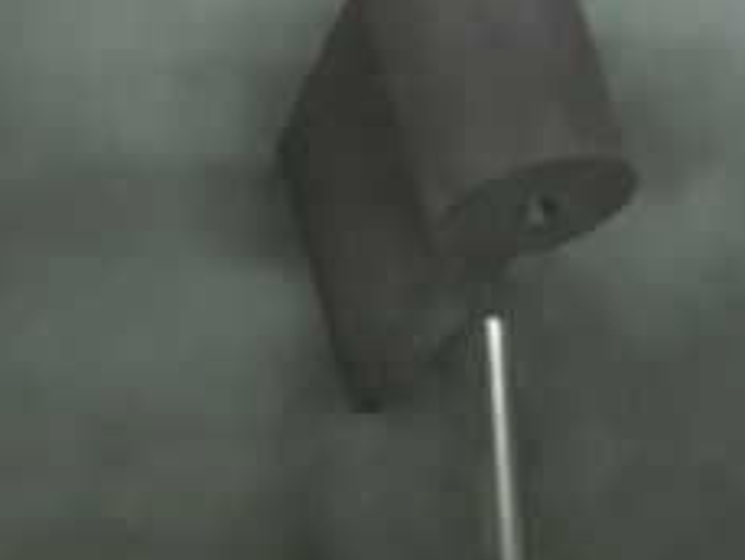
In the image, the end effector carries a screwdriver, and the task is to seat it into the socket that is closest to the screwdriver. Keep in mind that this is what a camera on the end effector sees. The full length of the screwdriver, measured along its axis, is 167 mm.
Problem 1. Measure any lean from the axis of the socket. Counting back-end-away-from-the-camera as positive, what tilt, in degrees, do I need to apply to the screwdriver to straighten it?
4 degrees
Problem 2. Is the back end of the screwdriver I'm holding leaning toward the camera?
Yes.
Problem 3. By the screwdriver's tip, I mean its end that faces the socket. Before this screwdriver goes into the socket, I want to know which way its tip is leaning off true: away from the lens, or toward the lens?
Away from the lens
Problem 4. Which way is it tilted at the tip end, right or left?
right
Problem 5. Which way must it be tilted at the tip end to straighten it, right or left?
left
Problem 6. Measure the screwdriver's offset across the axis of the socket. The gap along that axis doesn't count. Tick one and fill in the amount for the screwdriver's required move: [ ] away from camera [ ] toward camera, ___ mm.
Toward camera, 7.5 mm
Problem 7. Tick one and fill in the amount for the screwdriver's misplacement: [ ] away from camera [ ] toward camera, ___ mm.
Away from camera, 7.5 mm
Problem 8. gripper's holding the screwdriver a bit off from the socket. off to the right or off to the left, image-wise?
to the left
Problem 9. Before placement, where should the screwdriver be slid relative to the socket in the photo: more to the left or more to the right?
It should be slid more to the right.
